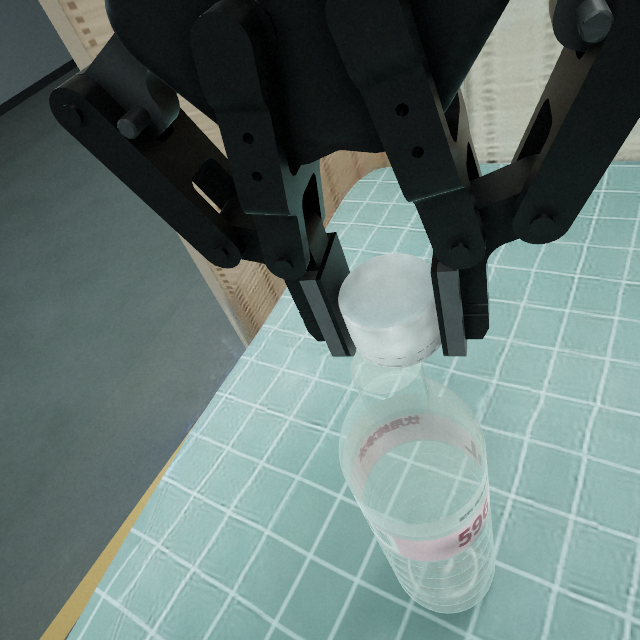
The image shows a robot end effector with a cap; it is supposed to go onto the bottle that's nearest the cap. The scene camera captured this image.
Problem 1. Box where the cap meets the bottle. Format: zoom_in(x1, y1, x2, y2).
zoom_in(280, 250, 490, 460)
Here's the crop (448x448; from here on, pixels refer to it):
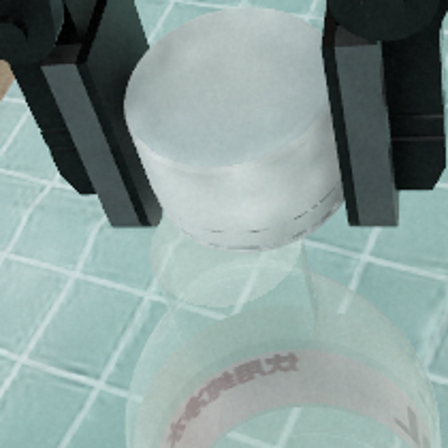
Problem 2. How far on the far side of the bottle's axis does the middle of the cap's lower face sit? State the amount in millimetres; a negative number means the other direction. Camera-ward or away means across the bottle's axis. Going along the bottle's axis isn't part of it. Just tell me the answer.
-2.3
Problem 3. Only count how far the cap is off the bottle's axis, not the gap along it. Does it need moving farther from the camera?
Yes.
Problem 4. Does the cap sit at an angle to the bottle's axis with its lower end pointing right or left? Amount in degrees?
2.1° right
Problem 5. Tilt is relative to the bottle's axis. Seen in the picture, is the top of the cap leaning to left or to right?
left
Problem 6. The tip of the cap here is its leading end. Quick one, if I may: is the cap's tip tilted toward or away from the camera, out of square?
Away
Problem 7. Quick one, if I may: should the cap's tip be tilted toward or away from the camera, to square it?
Toward
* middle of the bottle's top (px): [224, 242]
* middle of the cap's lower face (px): [254, 170]
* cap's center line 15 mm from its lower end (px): [235, 108]
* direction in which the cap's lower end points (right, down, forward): [0.30, 0.62, 0.73]
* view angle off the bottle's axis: 39.3°
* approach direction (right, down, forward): [0.27, 0.67, 0.69]
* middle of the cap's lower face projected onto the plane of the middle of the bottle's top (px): [271, 241]
